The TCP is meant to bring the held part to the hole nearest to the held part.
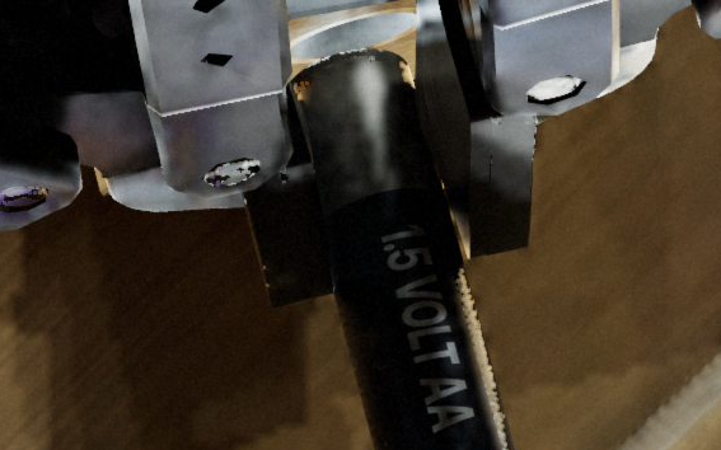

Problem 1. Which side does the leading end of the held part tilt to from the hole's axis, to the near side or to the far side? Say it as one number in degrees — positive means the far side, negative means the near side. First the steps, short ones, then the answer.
If it were straight, the held part would be seen about 78° from end-on
It's seen about 63° from end-on
Its rear end leans 78 - 63 = 15° to the near side, so its leading end points to the far side
Answer: 15

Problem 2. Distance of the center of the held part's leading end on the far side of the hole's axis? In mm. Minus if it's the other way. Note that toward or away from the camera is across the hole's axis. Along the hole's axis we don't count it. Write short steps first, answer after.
Leading end at (342, 69), hole at (353, 36)
Gap along the axis ≈ 3.1 mm
Pushed straight in, it lands at (335, 42)
Its miss has a component of 0.7 px to the far side
Scale that way ≈ 1.99 px/mm
Offset = 0.7 / 1.99 = 0.4 mm
Answer: 0.4

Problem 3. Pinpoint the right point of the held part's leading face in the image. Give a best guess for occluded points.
(402, 52)

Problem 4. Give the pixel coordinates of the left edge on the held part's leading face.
(282, 86)

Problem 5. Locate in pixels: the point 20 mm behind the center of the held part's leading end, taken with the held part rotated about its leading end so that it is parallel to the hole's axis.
(390, 244)
